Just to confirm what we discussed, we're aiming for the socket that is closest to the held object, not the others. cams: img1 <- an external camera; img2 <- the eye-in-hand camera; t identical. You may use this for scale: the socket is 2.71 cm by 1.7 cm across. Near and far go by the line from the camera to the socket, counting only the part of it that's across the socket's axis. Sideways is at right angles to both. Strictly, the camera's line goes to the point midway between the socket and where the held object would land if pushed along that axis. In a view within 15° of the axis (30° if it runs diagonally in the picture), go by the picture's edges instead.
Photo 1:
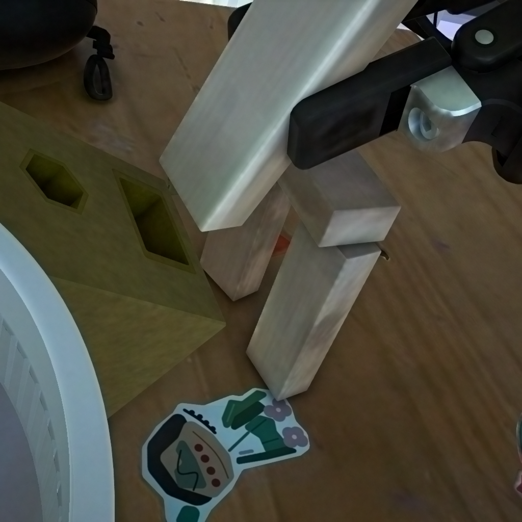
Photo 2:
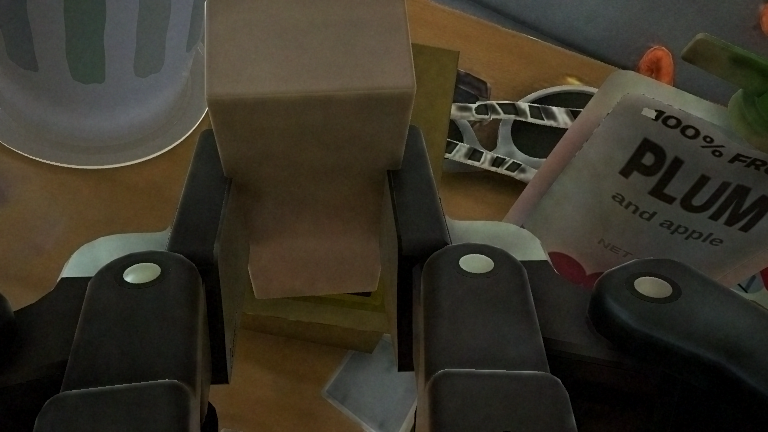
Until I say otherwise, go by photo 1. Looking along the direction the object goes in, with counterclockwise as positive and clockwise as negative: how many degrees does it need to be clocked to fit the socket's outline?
-12°
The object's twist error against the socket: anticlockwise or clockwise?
The twist error is anticlockwise.
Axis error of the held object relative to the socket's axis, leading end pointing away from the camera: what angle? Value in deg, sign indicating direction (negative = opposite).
18
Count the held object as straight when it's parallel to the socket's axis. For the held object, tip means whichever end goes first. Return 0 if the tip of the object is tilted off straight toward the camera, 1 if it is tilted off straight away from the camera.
1
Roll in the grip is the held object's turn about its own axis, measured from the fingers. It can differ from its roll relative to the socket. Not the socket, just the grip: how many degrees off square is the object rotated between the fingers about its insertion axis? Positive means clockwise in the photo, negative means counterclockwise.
-2°
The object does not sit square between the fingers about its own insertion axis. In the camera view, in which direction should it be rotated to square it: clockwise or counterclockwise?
Clockwise
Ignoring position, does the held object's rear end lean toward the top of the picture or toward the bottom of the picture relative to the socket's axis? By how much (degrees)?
11 degrees up
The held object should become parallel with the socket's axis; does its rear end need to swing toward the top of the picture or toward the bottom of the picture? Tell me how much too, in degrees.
11 degrees down
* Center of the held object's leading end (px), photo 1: (199, 193)
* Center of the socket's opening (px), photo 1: (153, 221)
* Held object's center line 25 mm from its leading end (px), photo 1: (244, 127)
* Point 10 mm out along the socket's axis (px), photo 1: (178, 198)
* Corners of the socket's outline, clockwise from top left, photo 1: (118, 176), (160, 195), (189, 266), (146, 250)
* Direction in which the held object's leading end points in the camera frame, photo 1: [-0.50, 0.58, 0.64]
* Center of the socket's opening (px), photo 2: (328, 259)
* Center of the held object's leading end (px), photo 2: (314, 262)
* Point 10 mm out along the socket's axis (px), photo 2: (329, 260)
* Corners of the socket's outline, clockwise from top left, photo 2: (274, 213), (392, 231), (381, 305), (262, 287)
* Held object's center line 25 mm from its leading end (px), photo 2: (313, 213)
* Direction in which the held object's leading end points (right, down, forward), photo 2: [-0.07, 0.41, 0.91]
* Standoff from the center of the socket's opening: 16.1 mm
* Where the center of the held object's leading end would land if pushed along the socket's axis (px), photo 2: (314, 261)
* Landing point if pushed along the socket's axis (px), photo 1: (159, 230)
